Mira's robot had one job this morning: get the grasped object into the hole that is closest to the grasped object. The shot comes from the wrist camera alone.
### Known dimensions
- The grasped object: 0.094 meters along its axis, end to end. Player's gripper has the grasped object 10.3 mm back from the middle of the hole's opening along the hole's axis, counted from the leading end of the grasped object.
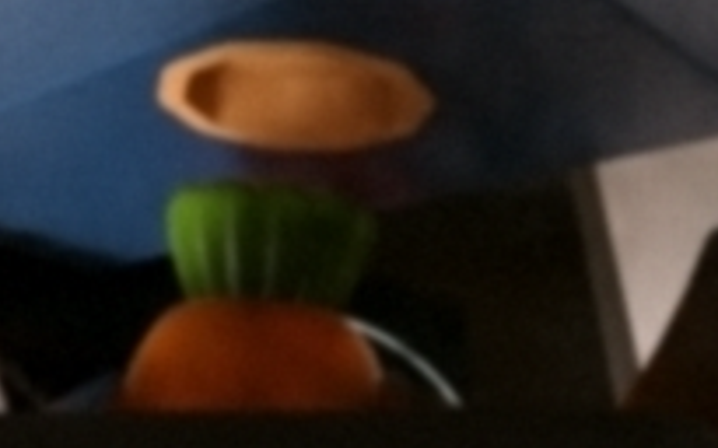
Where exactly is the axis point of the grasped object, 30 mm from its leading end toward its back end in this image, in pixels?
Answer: (257, 396)
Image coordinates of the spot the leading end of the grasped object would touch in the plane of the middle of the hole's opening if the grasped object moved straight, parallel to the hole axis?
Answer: (277, 118)
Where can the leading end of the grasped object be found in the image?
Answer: (273, 182)
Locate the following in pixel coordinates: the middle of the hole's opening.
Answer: (293, 101)
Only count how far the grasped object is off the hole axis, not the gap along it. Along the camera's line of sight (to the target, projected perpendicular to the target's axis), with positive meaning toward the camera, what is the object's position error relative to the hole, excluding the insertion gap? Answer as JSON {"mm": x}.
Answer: {"mm": -7}
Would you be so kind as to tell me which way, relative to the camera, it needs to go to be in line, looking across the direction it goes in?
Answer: Toward the camera
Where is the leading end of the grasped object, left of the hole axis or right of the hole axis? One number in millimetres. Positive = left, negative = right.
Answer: 2
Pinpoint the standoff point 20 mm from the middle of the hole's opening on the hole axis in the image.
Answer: (286, 233)
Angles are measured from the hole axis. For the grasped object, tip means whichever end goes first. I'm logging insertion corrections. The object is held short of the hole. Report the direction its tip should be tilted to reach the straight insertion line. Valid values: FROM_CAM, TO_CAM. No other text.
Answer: FROM_CAM
